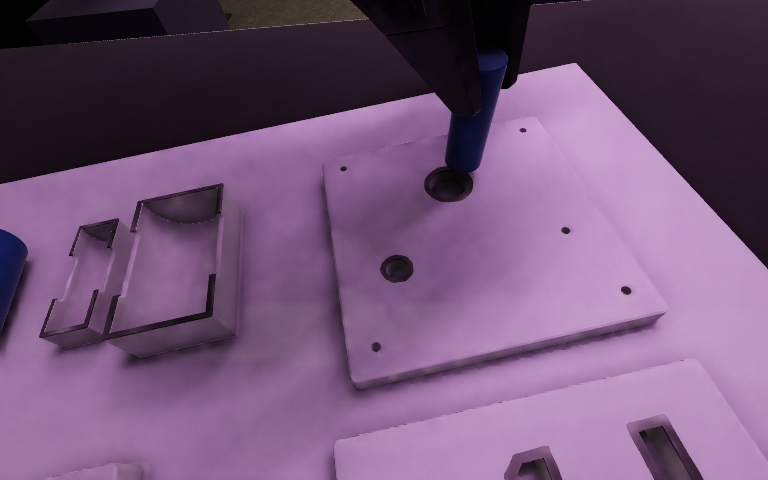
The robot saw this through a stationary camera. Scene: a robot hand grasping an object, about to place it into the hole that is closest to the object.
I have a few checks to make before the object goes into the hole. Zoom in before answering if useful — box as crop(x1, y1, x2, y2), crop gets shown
crop(330, 10, 580, 260)
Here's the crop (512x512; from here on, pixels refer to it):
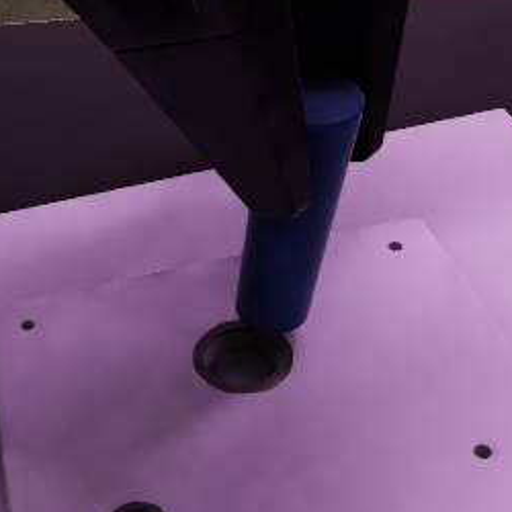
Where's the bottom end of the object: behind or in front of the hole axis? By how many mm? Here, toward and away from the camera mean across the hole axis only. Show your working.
Leading end at [271, 307], hole at [242, 355]
Gap along the axis ≈ 6.6 mm
Pushed straight in, it lands at [269, 329]
Its miss has a component of 27.4 px away from the viewer
Scale that way ≈ 3.27 px/mm
Offset = 27.4 / 3.27 = 8.4 mm
So: behind, 8.4 mm
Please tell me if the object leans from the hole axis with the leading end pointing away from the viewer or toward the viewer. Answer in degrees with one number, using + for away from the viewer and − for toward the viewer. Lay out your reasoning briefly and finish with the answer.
Leading end at [271, 307]
30 mm back along its center line: [294, 194]
If it were straight, that would be at [282, 188]
The difference has a component of 5.4 px toward the viewer
At about 3.34 px/mm, that's 5.4 / 3.34 = 1.6 mm
Its rear end leans asin(1.6 / 30) = 3° that way, so its leading end points away from the viewer
So: 3
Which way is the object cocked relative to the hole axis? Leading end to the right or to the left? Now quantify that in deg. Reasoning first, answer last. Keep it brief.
Leading end at [271, 307]
30 mm back along its center line: [294, 194]
If it were straight, that would be at [282, 188]
The difference has a component of 12.7 px to the right
At about 5.51 px/mm, that's 12.7 / 5.51 = 2.3 mm
Its rear end leans asin(2.3 / 30) = 4° that way, so its leading end points to the left
So: left, 4°
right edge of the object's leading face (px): [308, 310]
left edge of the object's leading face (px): [234, 304]
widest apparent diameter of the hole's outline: 79 px
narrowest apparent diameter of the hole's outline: 56 px
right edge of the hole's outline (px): [282, 357]
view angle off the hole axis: 43°
